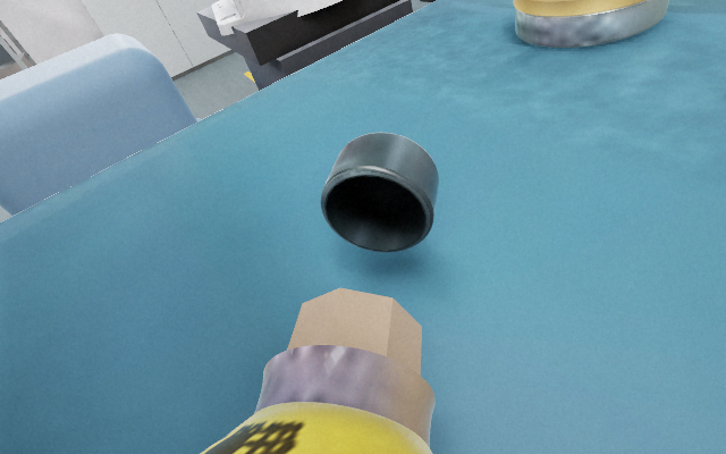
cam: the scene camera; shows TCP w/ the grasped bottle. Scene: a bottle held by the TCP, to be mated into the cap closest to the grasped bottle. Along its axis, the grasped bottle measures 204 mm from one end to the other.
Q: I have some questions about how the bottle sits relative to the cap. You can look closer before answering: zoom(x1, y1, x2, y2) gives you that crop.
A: zoom(170, 74, 550, 454)
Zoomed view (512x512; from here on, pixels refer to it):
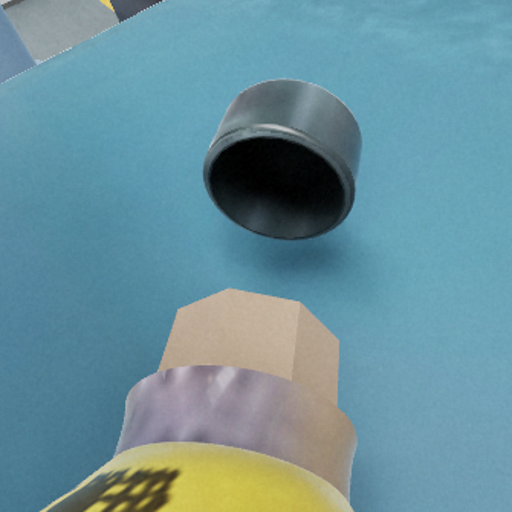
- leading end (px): (254, 343)
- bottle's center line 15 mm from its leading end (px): (236, 446)
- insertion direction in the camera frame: [0.23, -0.70, 0.67]
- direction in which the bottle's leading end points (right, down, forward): [0.14, -0.65, 0.74]
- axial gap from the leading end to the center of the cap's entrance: 32.7 mm
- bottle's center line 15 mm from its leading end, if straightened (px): (226, 449)
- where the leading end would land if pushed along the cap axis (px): (294, 189)
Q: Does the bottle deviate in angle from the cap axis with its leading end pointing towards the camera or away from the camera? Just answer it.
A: away
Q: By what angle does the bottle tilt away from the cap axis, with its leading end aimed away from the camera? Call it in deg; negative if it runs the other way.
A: 6
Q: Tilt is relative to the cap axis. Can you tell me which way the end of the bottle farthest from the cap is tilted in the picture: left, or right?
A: Right
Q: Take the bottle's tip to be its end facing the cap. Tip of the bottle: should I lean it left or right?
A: Right.
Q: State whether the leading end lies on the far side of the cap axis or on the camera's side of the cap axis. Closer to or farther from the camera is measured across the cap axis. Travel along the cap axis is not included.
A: camera's side
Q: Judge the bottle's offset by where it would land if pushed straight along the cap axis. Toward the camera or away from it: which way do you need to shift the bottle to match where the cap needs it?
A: Away
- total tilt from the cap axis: 7°
